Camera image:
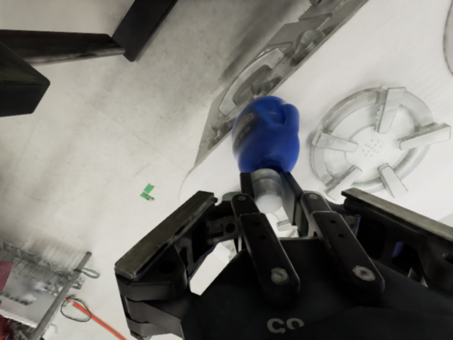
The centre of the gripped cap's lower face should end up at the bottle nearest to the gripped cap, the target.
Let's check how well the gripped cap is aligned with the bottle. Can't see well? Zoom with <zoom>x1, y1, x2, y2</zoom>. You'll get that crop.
<zoom>220, 130, 320, 230</zoom>
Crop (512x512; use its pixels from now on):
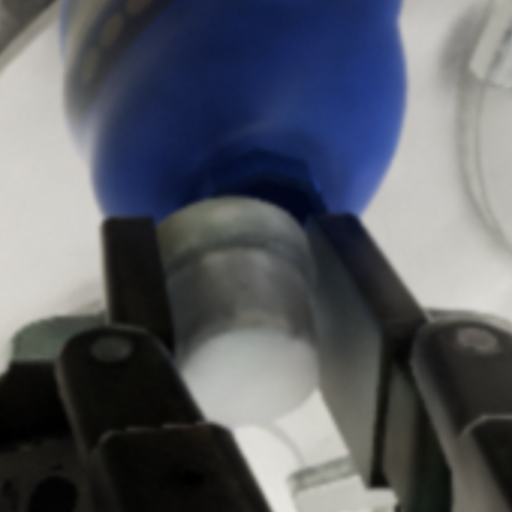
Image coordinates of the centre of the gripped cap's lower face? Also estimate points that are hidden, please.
x=222, y=262
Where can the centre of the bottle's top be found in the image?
x=264, y=230
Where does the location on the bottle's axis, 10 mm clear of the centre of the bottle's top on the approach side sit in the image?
x=275, y=268
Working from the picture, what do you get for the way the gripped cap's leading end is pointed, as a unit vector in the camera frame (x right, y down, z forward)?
[-0.02, -0.60, 0.80]
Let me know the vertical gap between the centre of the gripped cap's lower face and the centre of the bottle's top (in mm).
2.4 mm
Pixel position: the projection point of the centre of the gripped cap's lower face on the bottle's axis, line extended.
x=267, y=239
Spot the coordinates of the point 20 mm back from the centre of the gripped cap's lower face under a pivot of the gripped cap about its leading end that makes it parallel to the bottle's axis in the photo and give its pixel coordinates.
x=240, y=346
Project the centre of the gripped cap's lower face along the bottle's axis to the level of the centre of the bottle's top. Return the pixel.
x=221, y=253
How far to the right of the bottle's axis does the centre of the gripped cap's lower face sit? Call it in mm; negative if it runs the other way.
-6.9
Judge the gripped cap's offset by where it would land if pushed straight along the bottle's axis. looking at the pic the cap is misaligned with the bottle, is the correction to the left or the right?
to the right
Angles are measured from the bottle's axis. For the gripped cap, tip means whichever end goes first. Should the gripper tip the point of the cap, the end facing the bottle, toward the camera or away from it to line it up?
Away from it
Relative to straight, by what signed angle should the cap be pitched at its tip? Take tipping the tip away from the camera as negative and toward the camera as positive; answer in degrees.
-7°
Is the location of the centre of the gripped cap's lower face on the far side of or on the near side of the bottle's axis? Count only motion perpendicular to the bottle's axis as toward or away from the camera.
far side
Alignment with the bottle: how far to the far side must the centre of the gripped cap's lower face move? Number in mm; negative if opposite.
-2.1
